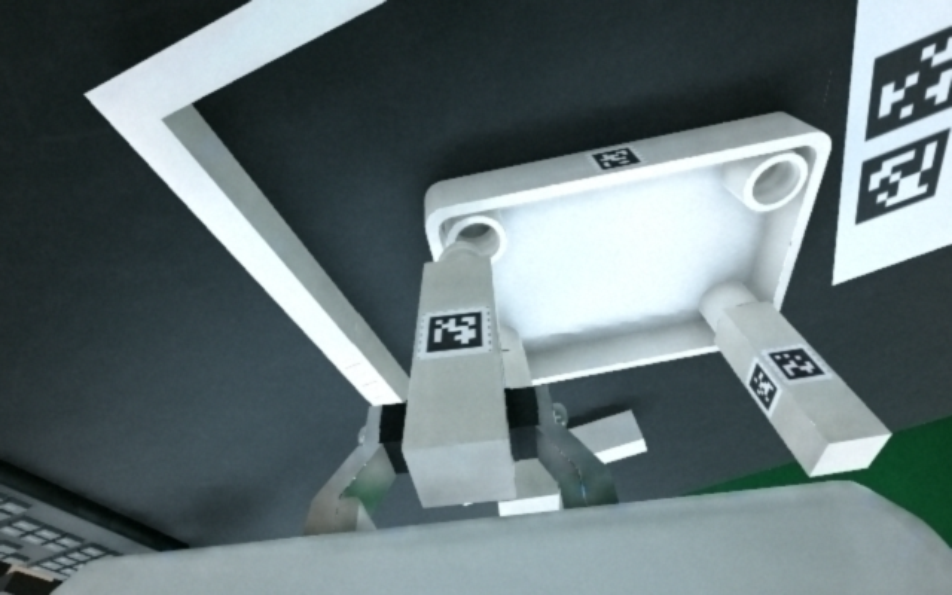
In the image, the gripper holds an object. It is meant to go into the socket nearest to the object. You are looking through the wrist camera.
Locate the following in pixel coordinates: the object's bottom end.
(461, 257)

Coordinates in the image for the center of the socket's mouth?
(477, 243)

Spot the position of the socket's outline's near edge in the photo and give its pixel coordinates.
(474, 223)

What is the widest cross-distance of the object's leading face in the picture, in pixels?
39 px

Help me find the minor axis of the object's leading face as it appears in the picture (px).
34 px

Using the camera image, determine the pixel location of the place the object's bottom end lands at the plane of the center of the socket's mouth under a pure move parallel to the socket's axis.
(460, 244)

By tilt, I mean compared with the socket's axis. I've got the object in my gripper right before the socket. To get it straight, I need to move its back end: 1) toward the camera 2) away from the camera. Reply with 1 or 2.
2

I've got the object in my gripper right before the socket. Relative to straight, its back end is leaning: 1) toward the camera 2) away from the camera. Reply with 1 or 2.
1

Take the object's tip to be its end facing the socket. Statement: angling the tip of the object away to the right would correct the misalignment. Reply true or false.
false

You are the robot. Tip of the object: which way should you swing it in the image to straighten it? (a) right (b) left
b

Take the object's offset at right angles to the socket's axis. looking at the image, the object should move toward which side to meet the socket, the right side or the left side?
the right side
